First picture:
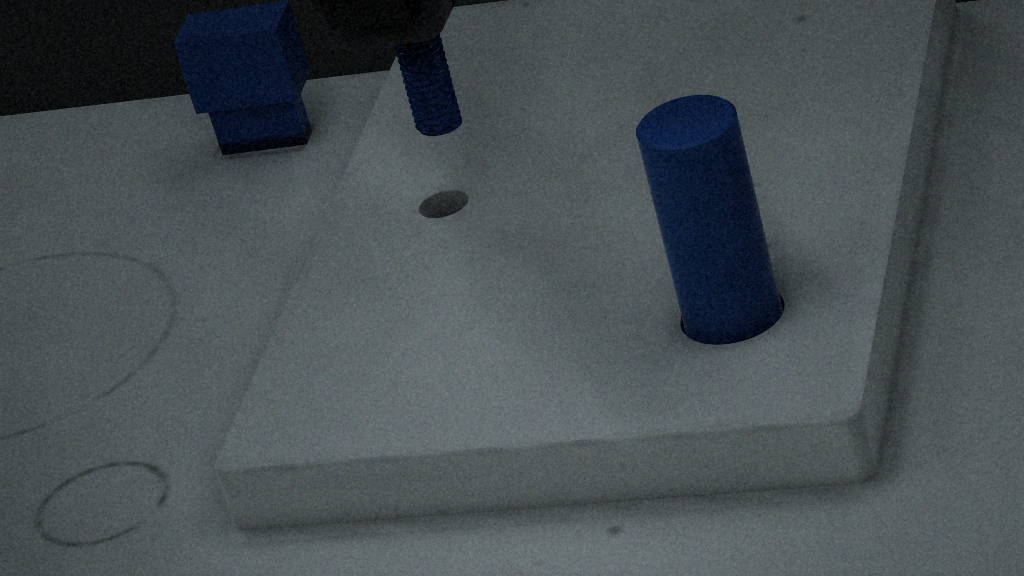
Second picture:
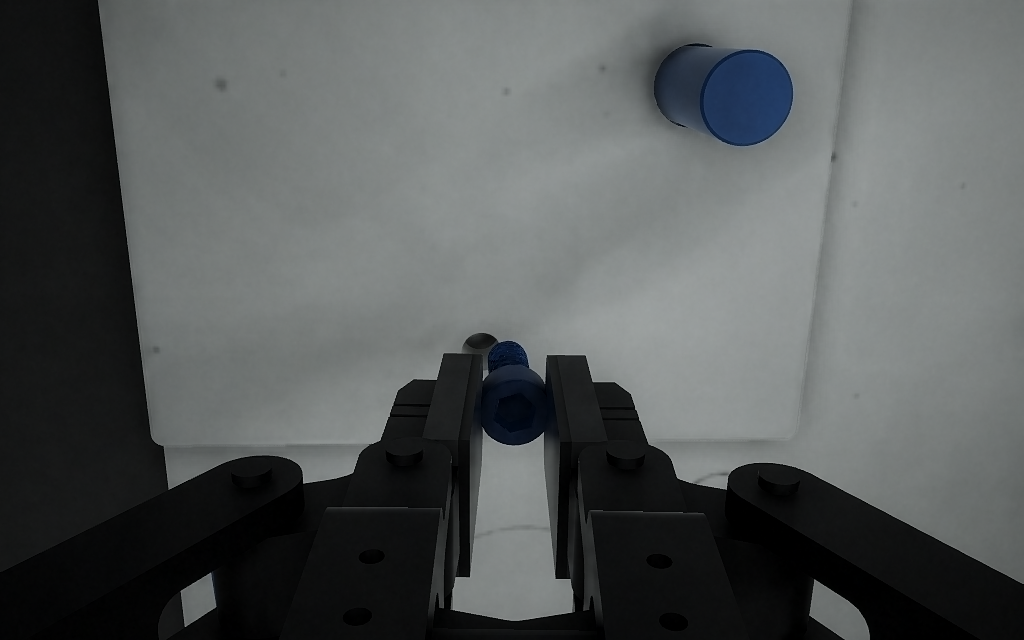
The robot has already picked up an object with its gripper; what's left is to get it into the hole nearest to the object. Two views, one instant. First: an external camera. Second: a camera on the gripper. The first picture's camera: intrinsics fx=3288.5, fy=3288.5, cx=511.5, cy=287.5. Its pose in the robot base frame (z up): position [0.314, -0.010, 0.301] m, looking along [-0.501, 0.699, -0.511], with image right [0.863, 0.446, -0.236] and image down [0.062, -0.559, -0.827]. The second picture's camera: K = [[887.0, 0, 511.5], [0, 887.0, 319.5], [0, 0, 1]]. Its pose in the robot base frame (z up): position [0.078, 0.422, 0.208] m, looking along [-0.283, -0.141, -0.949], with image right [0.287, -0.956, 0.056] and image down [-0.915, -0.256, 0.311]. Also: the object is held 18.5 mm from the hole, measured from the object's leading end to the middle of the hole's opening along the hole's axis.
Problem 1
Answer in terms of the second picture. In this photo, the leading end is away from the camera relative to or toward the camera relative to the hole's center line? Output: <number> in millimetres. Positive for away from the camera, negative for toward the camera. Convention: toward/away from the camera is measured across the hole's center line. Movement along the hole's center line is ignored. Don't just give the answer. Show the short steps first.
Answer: The second picture: leading end at [507, 359], hole at [481, 352]
The first picture: leading end at [439, 125], hole at [443, 203]
Let g be the gap along the axis, d the offset away from the second picture's camera, and s the offset to the right in the second picture
s ≈ 5.4 mm
In the second picture it looks 1.9 mm out along the axis: 0.35 g + 0.94 d - 0.04 s = 1.9
In the first picture it looks 13.1 mm out along the axis: 0.87 g + 0.12 d - 0.47 s = 13.1
Solving: g = 18.6 mm, d = -4.7 mm
=> -4.7
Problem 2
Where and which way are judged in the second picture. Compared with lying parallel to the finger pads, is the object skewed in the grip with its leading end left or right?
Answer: left
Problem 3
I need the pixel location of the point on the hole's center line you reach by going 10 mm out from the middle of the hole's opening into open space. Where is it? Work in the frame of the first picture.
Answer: [429, 155]
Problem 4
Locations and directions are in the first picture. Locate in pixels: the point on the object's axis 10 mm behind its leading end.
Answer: [425, 74]
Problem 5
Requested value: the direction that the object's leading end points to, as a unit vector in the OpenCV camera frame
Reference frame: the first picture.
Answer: [0.23, 0.83, 0.51]
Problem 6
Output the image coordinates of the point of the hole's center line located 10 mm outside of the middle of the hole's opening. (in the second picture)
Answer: [482, 368]
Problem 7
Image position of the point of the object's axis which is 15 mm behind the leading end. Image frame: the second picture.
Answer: [511, 386]
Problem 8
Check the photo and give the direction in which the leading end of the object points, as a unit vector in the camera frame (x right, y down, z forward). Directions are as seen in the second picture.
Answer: [-0.05, -0.30, 0.95]
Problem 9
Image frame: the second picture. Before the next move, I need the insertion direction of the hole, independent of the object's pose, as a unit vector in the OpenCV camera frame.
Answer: [-0.06, -0.31, 0.95]
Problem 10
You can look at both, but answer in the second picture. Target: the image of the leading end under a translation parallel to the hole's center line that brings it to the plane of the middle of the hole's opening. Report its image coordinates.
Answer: [503, 330]
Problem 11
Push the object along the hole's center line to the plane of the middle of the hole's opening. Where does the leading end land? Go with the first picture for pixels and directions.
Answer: [465, 215]
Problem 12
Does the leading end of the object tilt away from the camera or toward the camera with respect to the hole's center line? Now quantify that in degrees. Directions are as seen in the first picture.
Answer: 0°
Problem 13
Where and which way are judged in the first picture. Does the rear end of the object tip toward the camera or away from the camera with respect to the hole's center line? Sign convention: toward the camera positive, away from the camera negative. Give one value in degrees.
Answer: 0
